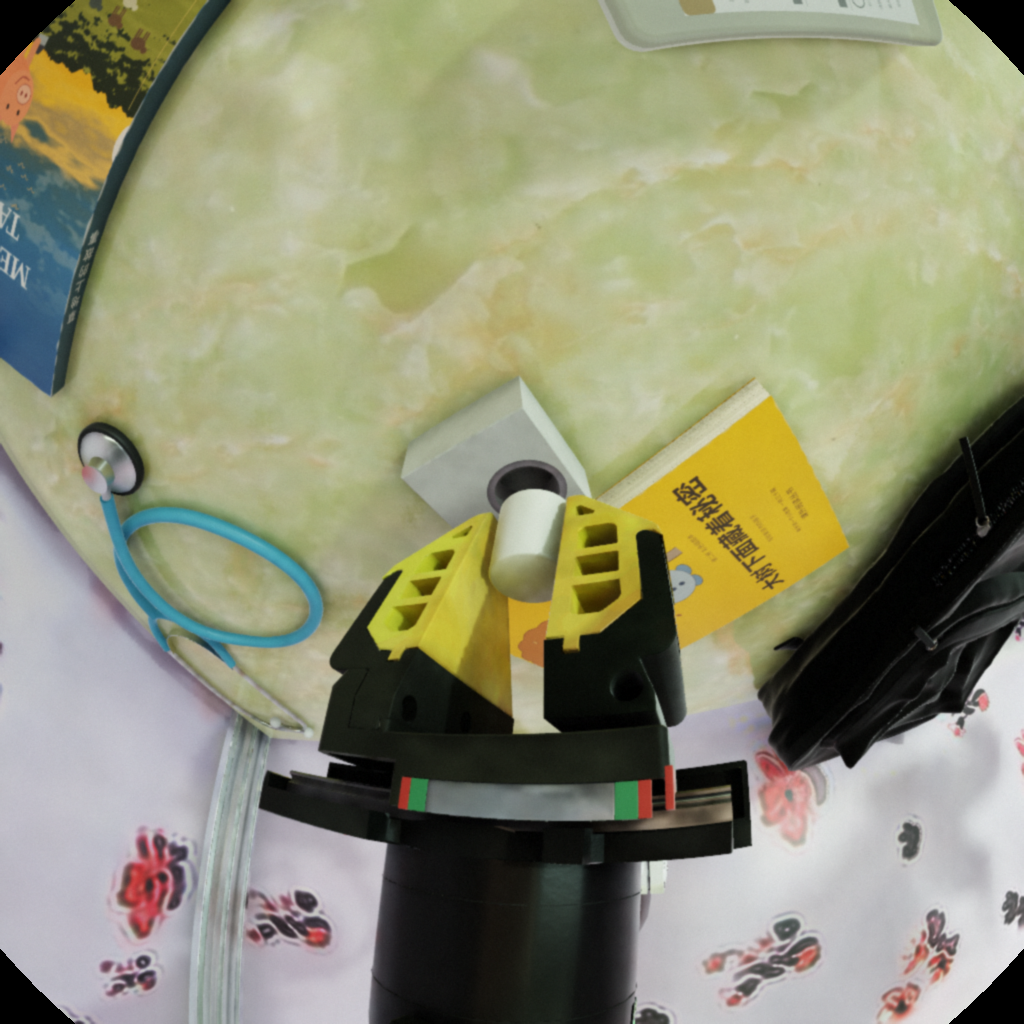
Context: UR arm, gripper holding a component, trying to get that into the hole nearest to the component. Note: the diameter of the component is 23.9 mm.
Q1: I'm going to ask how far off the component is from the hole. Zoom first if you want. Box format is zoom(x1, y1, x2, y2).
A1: zoom(400, 320, 680, 600)
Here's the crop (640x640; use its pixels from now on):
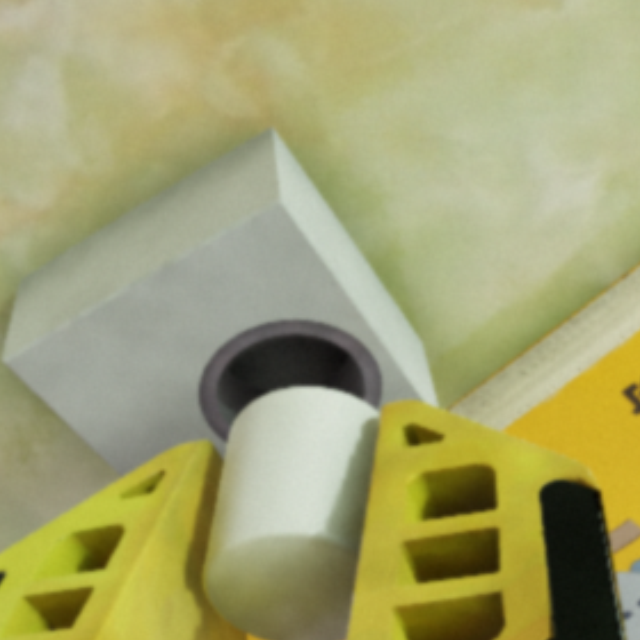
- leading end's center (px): (312, 450)
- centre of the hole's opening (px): (290, 393)
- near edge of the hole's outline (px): (284, 334)
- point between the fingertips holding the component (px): (308, 447)
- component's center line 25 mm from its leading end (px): (297, 589)
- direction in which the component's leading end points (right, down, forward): [0.11, -0.69, 0.72]
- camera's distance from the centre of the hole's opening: 18.2 cm
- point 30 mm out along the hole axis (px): (303, 523)
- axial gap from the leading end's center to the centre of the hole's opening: 30 mm
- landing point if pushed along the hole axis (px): (298, 325)
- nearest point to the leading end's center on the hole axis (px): (303, 521)
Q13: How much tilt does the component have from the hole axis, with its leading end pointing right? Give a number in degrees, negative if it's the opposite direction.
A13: 9
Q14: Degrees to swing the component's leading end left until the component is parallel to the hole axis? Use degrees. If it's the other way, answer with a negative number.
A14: 9
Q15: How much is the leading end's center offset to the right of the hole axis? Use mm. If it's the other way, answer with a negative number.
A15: 2
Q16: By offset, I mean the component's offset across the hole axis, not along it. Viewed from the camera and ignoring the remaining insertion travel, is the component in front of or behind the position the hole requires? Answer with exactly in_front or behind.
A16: in_front
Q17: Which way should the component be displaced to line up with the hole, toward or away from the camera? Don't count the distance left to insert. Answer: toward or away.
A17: away
